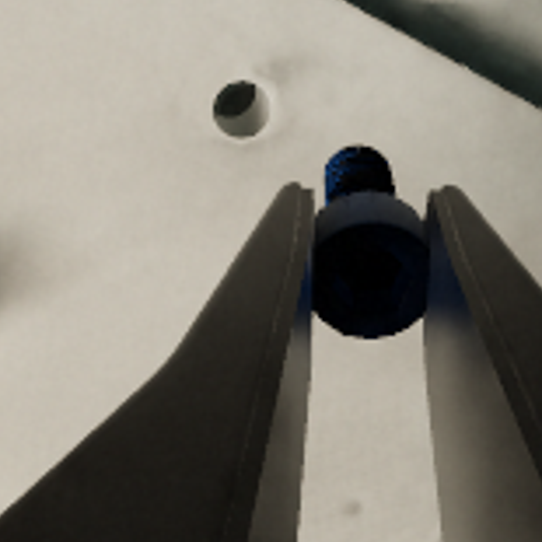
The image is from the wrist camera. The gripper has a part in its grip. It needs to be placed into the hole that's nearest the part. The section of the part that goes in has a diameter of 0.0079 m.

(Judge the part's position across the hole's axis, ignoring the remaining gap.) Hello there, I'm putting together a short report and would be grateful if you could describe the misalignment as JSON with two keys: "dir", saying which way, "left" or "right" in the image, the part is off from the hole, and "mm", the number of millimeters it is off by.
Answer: {"dir": "right", "mm": 7.1}
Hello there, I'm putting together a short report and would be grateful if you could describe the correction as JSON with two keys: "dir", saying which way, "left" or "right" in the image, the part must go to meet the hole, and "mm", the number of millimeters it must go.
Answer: {"dir": "left", "mm": 7.1}
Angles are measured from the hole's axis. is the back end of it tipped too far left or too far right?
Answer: left
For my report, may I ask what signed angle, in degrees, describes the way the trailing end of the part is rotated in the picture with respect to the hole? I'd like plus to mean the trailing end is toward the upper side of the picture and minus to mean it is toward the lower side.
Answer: -4°
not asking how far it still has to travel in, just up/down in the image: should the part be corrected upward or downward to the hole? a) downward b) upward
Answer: a
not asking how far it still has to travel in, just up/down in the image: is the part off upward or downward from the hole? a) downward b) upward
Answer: b
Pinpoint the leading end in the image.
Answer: (357, 174)
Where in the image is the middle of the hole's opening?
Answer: (242, 109)
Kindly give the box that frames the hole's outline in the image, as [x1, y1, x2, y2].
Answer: [213, 81, 270, 138]
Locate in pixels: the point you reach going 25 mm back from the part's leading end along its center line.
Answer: (369, 269)
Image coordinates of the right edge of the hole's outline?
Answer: (270, 108)
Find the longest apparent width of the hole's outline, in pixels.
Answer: 58 px
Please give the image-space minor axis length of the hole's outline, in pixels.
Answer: 55 px
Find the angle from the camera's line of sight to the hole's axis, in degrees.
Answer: 16 degrees
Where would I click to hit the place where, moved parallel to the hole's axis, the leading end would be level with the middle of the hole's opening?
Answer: (286, 99)
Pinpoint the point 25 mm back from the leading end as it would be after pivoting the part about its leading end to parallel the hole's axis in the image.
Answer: (427, 248)
